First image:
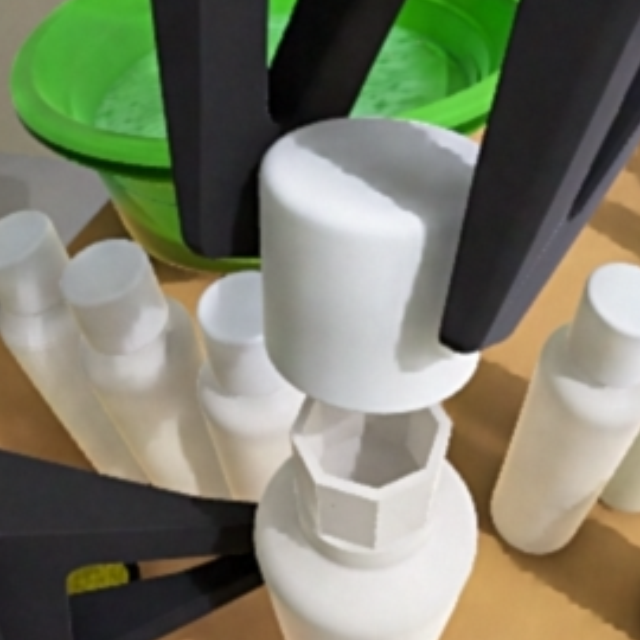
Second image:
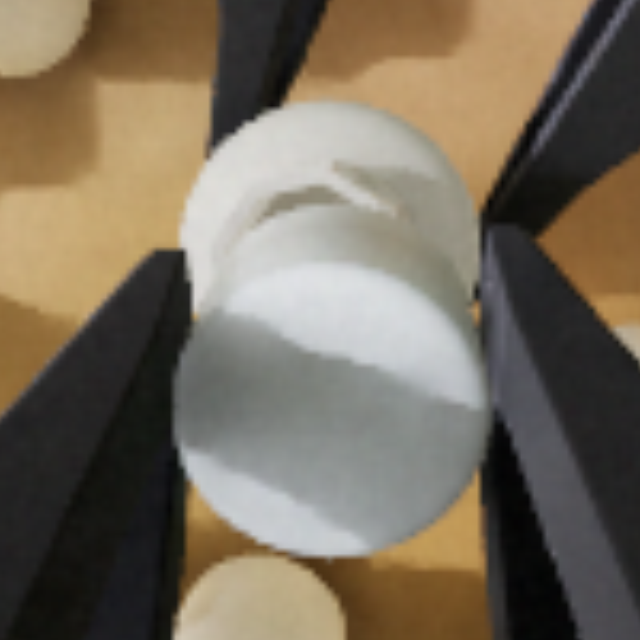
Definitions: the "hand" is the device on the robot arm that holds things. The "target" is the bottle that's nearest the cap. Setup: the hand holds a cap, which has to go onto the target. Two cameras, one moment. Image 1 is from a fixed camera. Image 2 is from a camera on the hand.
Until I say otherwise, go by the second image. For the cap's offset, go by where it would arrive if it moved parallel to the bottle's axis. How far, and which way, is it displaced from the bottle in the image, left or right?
3 mm right

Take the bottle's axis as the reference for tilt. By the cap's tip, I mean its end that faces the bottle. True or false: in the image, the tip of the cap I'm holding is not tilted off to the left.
False

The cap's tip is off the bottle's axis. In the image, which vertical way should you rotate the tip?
Down

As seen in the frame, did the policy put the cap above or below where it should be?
Below

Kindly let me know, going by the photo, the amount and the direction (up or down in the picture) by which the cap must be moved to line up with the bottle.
Up, 6 mm

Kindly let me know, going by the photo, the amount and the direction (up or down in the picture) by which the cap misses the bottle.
Down, 6 mm
